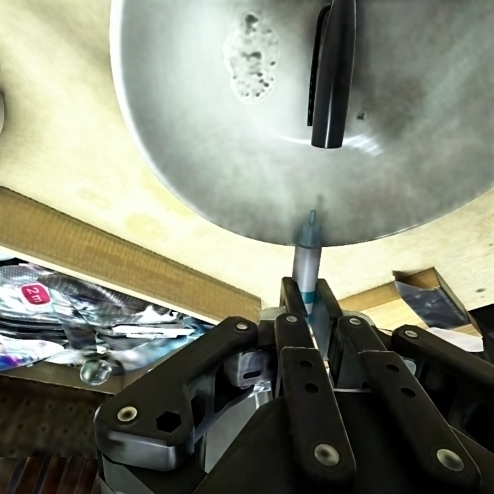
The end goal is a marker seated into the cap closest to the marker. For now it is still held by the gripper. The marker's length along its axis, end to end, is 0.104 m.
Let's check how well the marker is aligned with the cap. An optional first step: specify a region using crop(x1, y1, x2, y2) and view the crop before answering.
crop(210, 90, 400, 280)
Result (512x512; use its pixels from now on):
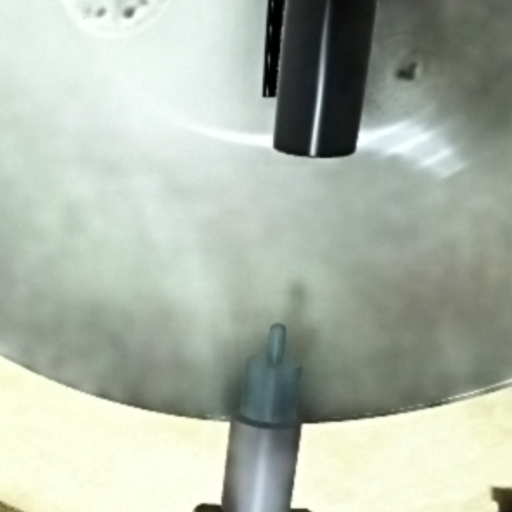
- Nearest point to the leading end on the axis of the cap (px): [292, 327]
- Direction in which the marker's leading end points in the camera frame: [0.06, -0.95, -0.32]
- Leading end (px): [278, 322]
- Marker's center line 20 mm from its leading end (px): [264, 436]
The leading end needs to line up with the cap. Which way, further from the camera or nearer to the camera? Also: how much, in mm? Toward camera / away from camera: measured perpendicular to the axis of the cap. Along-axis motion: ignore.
1.8 mm nearer
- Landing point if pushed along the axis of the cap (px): [298, 147]
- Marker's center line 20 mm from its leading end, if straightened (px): [266, 429]
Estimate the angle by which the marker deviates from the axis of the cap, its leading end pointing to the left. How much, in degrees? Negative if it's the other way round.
-1
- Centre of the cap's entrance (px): [313, 150]
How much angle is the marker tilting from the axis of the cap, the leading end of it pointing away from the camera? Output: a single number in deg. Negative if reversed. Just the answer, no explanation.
9
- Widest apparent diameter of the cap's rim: 73 px
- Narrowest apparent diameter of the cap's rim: 13 px
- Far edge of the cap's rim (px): [314, 143]
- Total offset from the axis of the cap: 3.0 mm
